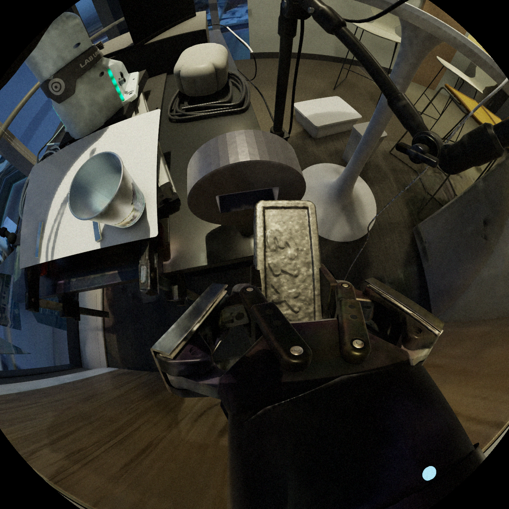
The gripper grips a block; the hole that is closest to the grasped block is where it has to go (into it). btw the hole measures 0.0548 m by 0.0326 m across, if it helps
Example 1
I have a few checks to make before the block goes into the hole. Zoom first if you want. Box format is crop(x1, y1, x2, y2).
crop(150, 110, 410, 370)
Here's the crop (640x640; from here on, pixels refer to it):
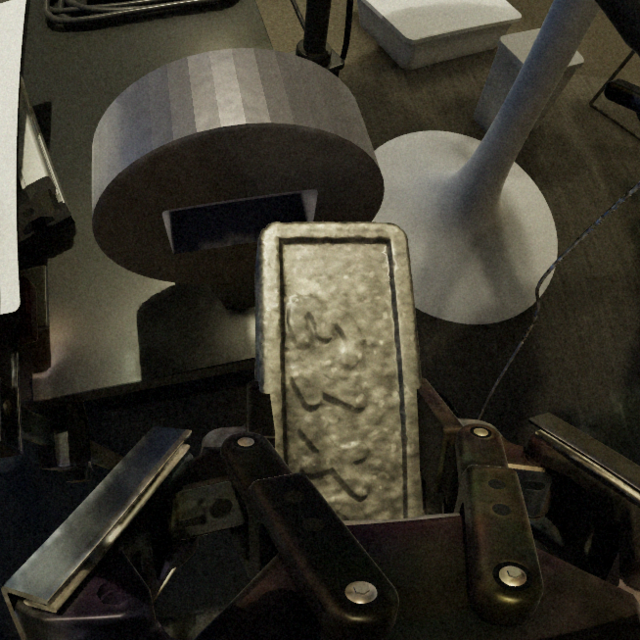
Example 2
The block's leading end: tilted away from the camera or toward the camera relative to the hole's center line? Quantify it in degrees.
Toward, 4°
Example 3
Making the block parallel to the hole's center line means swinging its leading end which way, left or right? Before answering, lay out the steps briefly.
Leading end at (327, 235)
50 mm back along its center line: (335, 375)
If it were straight, that would be at (358, 371)
The difference has a component of 22.3 px left
At about 3.05 px/mm, that's 22.3 / 3.05 = 7.3 mm
Its back end leans asin(7.3 / 50) = 8° that way, so its leading end points right
Answer: Left
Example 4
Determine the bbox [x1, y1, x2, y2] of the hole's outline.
[158, 188, 318, 254]
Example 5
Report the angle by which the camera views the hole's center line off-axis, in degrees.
59°
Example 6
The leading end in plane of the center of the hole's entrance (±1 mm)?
No
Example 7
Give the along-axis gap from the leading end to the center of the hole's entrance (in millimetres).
11.9 mm
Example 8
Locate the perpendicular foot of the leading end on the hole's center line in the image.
(245, 251)
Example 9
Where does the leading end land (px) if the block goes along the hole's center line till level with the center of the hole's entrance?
(320, 207)
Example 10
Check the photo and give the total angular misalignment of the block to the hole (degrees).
9°
